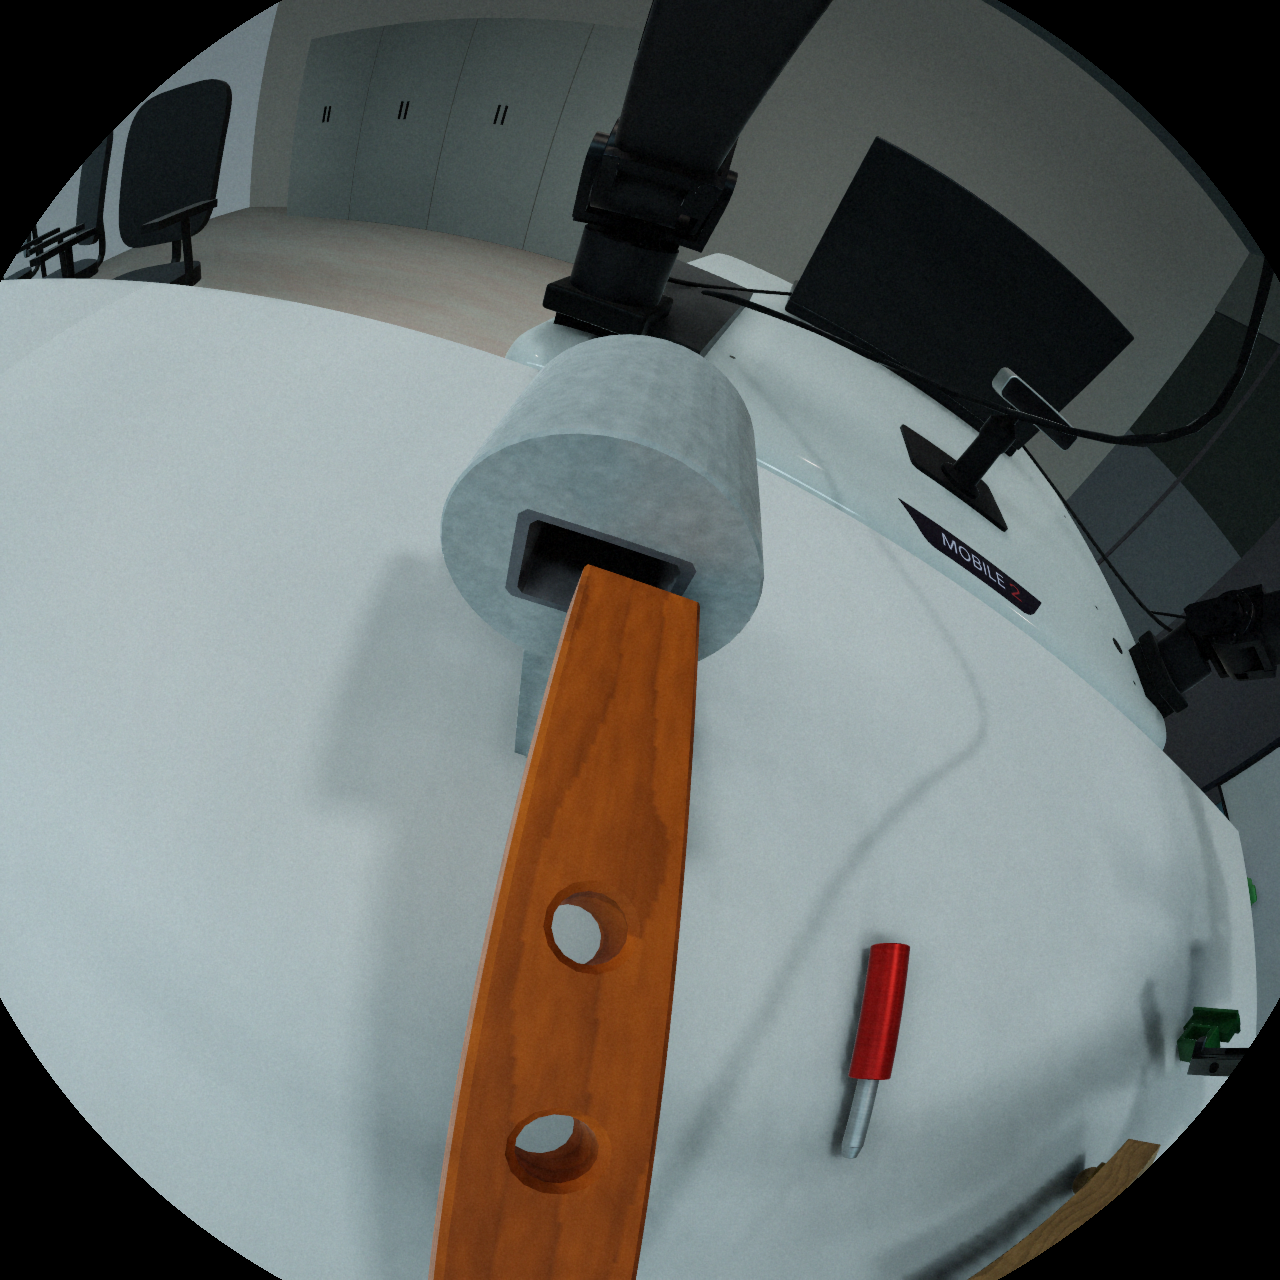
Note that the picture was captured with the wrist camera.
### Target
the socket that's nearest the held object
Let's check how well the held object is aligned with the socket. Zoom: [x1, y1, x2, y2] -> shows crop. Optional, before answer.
[390, 440, 1030, 1080]
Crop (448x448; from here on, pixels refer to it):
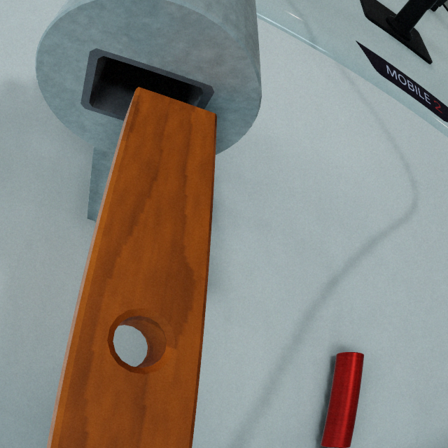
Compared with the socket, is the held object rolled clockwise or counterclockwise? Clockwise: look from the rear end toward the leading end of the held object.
clockwise
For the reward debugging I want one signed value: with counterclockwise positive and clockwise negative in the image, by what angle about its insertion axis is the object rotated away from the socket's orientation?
-1.7°
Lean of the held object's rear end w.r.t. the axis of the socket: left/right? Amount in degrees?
right, 0.9°
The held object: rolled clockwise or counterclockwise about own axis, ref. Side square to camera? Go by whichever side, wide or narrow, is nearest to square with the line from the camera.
clockwise
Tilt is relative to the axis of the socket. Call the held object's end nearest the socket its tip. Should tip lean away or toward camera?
toward
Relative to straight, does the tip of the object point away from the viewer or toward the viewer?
away
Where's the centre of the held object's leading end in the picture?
(169, 115)
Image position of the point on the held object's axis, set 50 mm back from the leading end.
(123, 402)
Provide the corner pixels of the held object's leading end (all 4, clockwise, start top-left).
(137, 83), (218, 112), (198, 143), (124, 119)
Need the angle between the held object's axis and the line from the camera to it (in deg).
44.9°
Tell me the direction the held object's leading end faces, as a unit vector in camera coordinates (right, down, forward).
[0.11, -0.74, 0.66]
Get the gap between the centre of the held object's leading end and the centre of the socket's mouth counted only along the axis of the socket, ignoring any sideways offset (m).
0.0036 m
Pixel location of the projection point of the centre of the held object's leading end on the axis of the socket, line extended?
(139, 110)
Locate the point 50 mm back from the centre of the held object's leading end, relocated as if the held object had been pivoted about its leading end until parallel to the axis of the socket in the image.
(115, 399)
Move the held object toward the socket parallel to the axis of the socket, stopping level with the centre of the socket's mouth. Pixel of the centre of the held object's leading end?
(172, 102)
